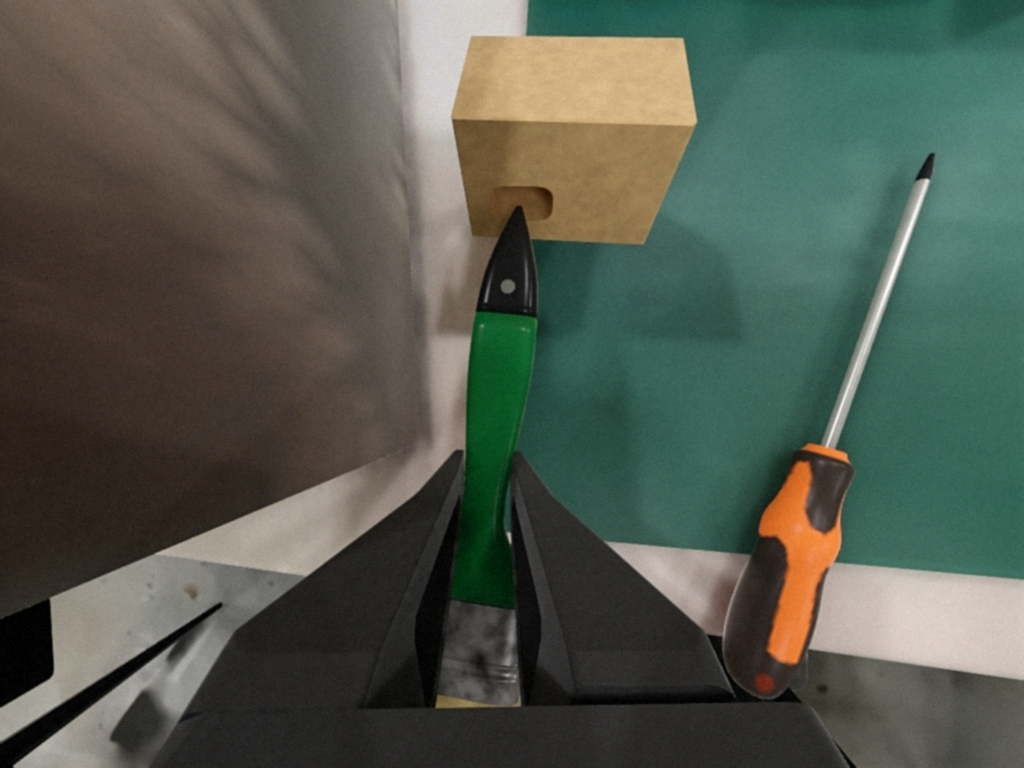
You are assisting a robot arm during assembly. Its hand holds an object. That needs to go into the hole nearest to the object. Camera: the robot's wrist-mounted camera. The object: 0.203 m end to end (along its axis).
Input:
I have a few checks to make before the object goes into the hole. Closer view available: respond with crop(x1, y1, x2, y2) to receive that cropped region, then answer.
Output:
crop(430, 160, 660, 390)
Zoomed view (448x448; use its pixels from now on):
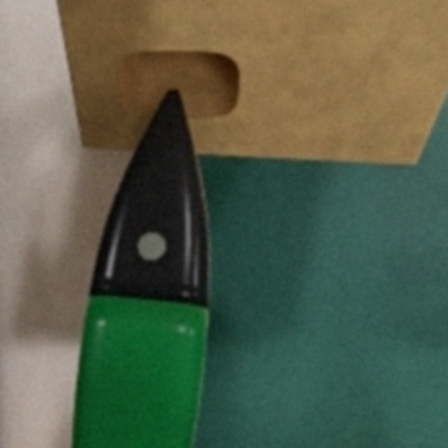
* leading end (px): (173, 93)
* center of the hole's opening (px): (177, 86)
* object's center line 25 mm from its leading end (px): (157, 233)
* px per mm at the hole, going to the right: 5.7
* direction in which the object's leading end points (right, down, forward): [0.12, -0.99, 0.02]
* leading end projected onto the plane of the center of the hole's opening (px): (174, 87)

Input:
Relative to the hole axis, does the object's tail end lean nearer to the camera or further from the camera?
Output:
further

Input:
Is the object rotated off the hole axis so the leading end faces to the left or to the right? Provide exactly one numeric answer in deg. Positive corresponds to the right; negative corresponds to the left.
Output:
0
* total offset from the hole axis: 0.0006 m
